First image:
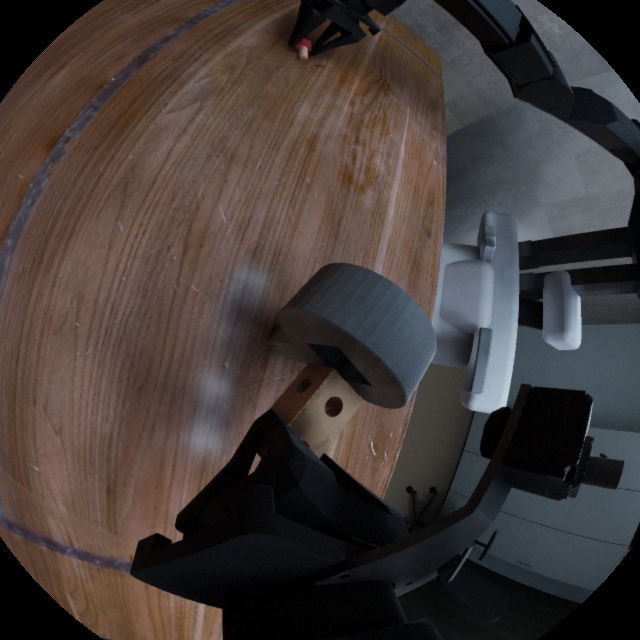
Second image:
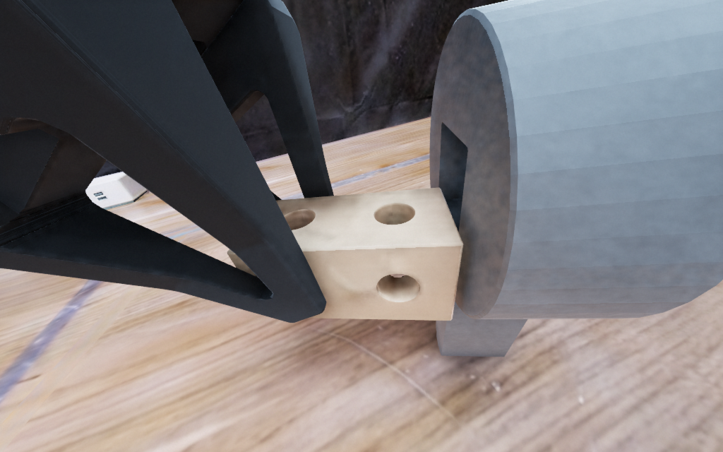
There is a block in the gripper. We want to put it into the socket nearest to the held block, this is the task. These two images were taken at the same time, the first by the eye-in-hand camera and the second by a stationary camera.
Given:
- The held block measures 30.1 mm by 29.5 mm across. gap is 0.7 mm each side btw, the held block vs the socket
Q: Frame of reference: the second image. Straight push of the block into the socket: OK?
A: Not yet. Shift the block 0.0217 m up in the image and 0.0040 m away from the camera. Then guide it straight in.
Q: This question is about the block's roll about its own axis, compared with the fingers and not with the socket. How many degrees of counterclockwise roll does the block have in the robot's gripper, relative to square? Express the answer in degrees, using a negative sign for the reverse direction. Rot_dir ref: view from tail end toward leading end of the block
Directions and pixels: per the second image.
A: -1
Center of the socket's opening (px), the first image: [338, 364]
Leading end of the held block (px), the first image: [335, 380]
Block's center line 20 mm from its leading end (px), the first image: [315, 406]
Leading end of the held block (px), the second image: [446, 250]
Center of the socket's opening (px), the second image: [448, 182]
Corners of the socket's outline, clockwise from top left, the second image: [441, 121], [468, 148], [456, 250], [438, 201]
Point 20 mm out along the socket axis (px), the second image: [387, 188]
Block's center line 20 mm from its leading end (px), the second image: [382, 252]
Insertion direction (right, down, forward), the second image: [0.98, -0.07, -0.16]
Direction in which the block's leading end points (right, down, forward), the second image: [0.98, -0.05, -0.17]
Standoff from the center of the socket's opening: 0.0030 m
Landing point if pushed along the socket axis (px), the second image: [456, 250]
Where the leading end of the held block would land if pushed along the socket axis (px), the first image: [338, 377]
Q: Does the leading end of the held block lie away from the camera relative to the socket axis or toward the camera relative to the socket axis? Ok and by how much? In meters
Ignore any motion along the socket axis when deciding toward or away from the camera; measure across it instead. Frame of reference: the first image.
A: 0.0216 m away
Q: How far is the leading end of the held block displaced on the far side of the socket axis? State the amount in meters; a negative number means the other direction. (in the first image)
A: 0.0216
